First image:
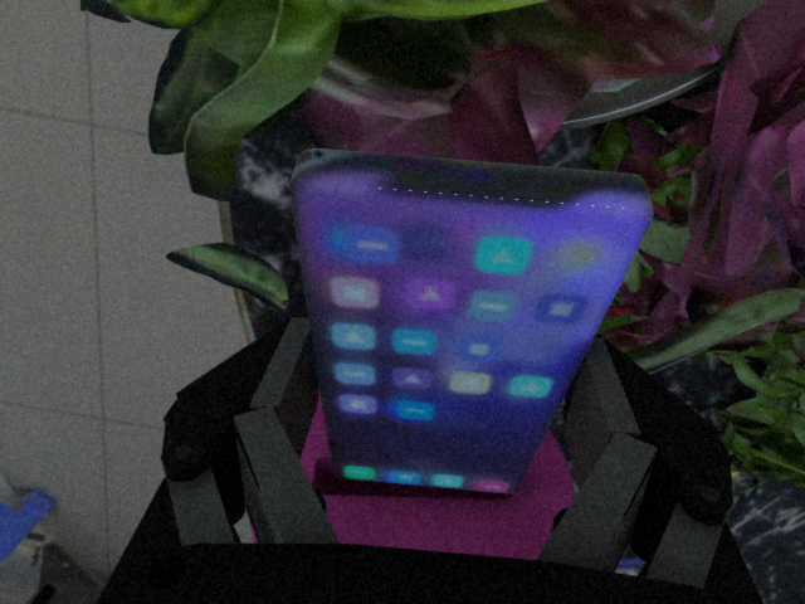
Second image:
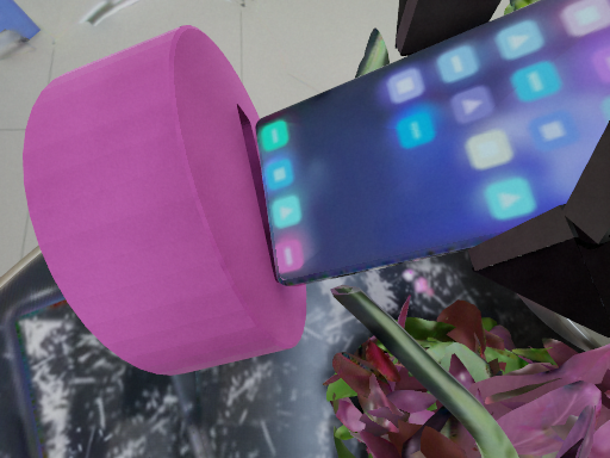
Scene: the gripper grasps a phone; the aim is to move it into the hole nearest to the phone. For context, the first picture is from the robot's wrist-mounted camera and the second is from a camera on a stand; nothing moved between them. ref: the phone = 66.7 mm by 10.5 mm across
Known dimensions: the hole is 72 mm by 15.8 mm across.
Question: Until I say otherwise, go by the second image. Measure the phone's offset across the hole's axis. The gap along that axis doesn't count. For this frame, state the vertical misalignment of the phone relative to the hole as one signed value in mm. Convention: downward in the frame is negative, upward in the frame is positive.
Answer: -4.5 mm
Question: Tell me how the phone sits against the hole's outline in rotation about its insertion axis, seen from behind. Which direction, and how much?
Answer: Clockwise, 2 degrees
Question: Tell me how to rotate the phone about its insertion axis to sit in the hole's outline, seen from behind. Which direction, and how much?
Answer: Counterclockwise, 2 degrees
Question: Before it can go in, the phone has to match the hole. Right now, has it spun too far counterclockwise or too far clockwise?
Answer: clockwise
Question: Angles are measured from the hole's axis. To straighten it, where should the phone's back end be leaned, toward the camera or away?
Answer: It should be leaned away from the camera.
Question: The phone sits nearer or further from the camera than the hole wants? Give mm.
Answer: Nearer, 1.6 mm.
